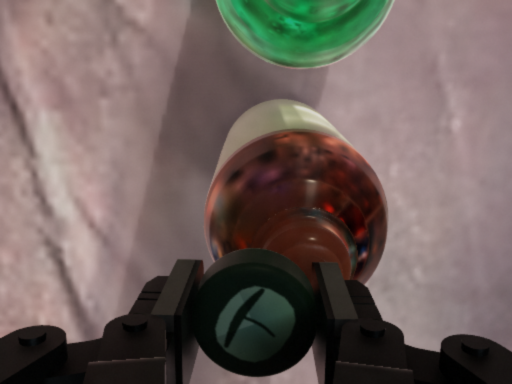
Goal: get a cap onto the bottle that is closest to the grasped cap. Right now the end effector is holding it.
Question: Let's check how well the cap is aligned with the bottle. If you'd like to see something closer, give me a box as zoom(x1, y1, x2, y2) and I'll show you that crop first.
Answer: zoom(120, 104, 400, 384)
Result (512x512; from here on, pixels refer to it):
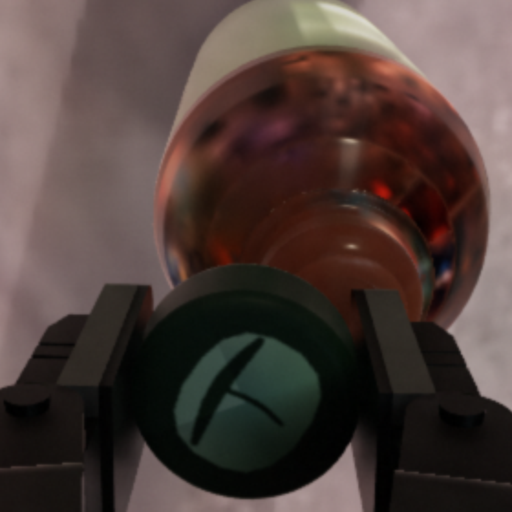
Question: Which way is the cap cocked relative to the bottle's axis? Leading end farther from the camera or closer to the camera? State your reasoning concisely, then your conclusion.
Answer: Leading end at (249, 358)
10 mm back along its center line: (248, 387)
If it were straight, that would be at (249, 391)
The difference has a component of 4.2 px closer to the camera
At about 6.67 px/mm, that's 4.2 / 6.67 = 0.6 mm
Its tail end leans asin(0.6 / 10) = 3° that way, so its leading end points farther from the camera
Final answer: farther
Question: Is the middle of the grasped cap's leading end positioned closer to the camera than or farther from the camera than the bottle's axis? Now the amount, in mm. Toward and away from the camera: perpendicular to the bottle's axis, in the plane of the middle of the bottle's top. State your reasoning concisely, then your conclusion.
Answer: Leading end at (249, 358), bottle at (342, 318)
Gap along the axis ≈ 7.2 mm
Pushed straight on, it lands at (250, 336)
Its miss has a component of 11.1 px farther from the camera
Scale that way ≈ 6.07 px/mm
Offset = 11.1 / 6.07 = 1.8 mm
Final answer: 1.8 mm farther
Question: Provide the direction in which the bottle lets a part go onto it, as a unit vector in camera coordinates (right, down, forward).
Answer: [0.01, -0.26, 0.96]
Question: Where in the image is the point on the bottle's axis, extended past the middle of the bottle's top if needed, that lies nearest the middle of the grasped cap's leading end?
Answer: (346, 339)
